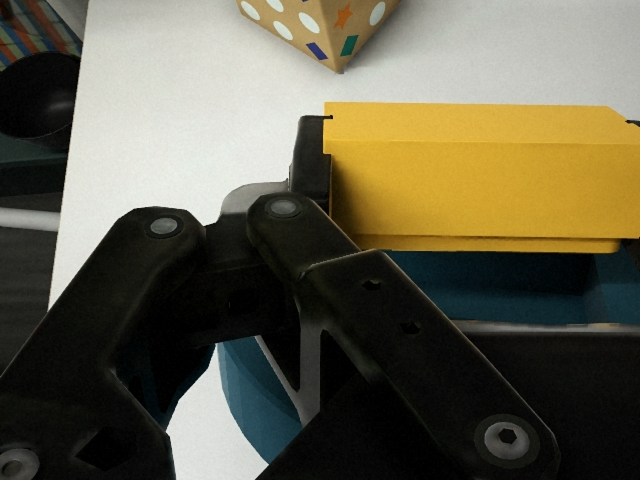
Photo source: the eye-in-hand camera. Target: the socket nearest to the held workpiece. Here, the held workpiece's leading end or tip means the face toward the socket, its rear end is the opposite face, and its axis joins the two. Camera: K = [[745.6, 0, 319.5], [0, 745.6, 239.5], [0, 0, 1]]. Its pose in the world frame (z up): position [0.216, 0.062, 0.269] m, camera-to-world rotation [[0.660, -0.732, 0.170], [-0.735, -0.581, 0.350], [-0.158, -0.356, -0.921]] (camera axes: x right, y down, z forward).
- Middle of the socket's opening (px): (464, 276)
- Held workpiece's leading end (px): (468, 227)
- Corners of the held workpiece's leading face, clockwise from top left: (334, 204), (583, 208), (624, 254), (335, 250)
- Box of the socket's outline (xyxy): [322, 229, 612, 333]
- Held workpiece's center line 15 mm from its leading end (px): (474, 162)
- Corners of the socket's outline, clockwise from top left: (342, 229), (593, 251), (612, 333), (322, 303)
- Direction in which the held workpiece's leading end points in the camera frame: [-0.01, 0.92, 0.39]
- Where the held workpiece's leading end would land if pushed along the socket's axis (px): (459, 301)
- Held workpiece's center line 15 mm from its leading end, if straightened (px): (475, 166)

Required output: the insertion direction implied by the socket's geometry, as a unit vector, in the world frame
[-0.52, -0.30, -0.80]

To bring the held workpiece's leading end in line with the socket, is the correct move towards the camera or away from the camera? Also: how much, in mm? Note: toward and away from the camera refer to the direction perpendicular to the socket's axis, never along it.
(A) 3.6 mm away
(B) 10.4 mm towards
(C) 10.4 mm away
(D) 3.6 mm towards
C

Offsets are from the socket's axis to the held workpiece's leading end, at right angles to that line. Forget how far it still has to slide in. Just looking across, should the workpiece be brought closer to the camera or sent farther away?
farther away

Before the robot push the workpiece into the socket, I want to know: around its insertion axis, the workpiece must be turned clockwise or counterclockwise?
Clockwise

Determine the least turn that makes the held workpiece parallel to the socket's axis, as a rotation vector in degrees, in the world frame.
[6, -8, -1]

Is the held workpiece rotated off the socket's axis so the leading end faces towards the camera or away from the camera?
Towards

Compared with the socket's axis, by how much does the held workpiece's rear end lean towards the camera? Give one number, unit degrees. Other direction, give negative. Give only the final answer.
-9.8

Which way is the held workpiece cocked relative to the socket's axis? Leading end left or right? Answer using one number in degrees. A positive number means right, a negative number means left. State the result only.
1.2

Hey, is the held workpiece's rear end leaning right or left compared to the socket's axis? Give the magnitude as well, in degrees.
1.2° left

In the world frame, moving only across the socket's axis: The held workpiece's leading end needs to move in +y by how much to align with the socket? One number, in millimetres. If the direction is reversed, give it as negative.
4.1

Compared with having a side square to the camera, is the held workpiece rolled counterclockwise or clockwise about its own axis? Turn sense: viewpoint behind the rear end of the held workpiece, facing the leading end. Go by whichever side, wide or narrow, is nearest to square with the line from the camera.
Counterclockwise
